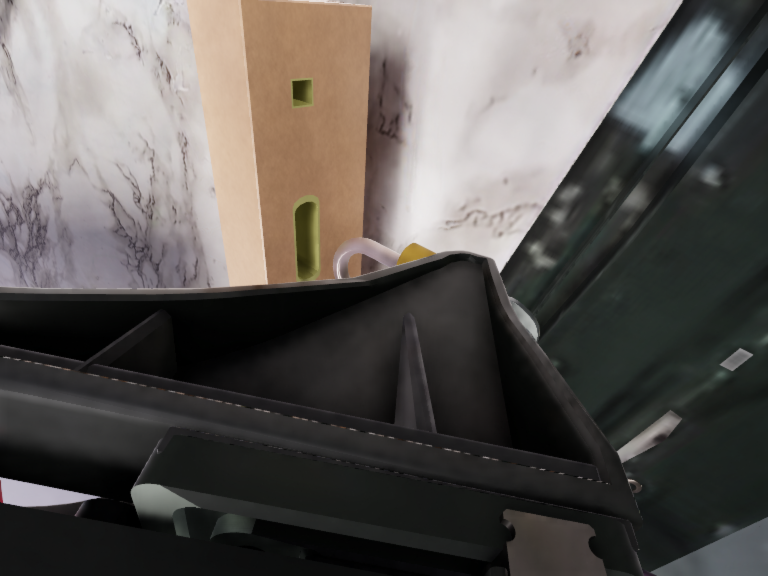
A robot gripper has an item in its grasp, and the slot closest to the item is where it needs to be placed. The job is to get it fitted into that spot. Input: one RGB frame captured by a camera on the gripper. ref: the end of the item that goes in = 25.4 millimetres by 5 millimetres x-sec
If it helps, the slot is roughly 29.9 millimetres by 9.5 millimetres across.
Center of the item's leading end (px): [334, 257]
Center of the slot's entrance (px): [307, 242]
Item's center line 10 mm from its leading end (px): [358, 271]
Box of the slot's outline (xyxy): [294, 201, 318, 279]
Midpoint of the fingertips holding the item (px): [418, 307]
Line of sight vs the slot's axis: 44 degrees
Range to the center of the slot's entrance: 15.7 cm
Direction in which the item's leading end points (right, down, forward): [-0.82, -0.46, 0.33]
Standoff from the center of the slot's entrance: 14.6 mm
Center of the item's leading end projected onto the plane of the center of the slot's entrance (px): [307, 241]
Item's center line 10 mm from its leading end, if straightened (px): [355, 269]
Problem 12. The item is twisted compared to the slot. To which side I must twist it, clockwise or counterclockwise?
Counterclockwise
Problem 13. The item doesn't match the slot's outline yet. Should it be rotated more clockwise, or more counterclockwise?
It should be rotated more counterclockwise.
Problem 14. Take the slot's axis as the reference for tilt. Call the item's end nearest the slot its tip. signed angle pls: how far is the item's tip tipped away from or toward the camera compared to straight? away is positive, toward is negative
-15°
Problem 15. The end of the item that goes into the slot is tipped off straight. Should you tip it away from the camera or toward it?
away
